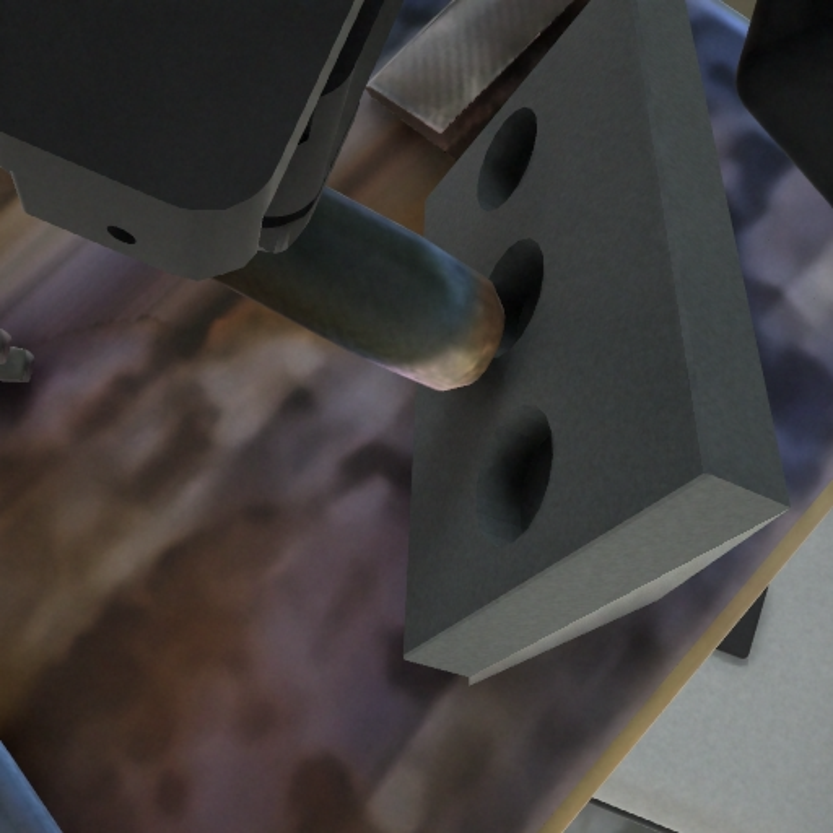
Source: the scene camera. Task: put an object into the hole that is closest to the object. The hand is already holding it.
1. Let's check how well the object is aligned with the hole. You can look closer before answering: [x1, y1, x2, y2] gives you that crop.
[260, 170, 660, 570]
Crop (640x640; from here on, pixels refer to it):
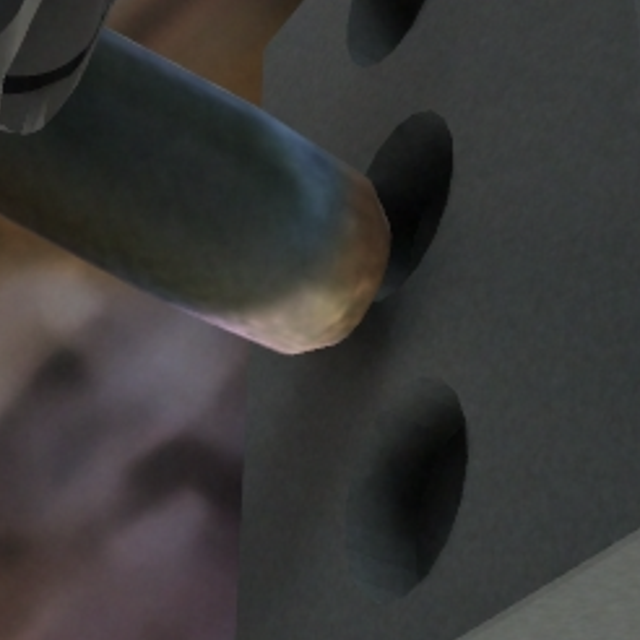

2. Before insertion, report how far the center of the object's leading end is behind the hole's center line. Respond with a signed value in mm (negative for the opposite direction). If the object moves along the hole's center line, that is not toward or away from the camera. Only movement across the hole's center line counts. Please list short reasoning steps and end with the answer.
Leading end at [354, 280], hole at [397, 204]
Gap along the axis ≈ 3.6 mm
Pushed straight in, it lands at [378, 290]
Its miss has a component of 18.1 px toward the viewer
Scale that way ≈ 3.42 px/mm
Offset = 18.1 / 3.42 = 5.3 mm
Final answer: -5.3

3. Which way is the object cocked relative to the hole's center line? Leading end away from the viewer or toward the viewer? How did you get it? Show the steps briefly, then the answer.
Leading end at [354, 280]
30 mm back along its center line: [150, 172]
If it were straight, that would be at [148, 191]
The difference has a component of 6.8 px away from the viewer
At about 2.53 px/mm, that's 6.8 / 2.53 = 2.7 mm
Its back end leans asin(2.7 / 30) = 5° that way, so its leading end points toward the viewer
Final answer: Toward

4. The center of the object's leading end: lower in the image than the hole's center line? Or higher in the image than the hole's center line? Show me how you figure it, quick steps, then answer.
Leading end at [354, 280], hole at [397, 204]
Gap along the axis ≈ 3.6 mm
Pushed straight in, it lands at [378, 290]
Its miss has a component of 86.0 px toward the bottom of the picture
Scale that way ≈ 7.76 px/mm
Offset = 86.0 / 7.76 = 11.1 mm
Final answer: Lower

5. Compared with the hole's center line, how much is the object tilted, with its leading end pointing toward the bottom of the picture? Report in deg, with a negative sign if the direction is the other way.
+4
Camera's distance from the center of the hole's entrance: 21.0 cm
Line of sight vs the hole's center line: 64°
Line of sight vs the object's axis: 69°
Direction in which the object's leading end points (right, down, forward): [0.85, 0.41, 0.33]
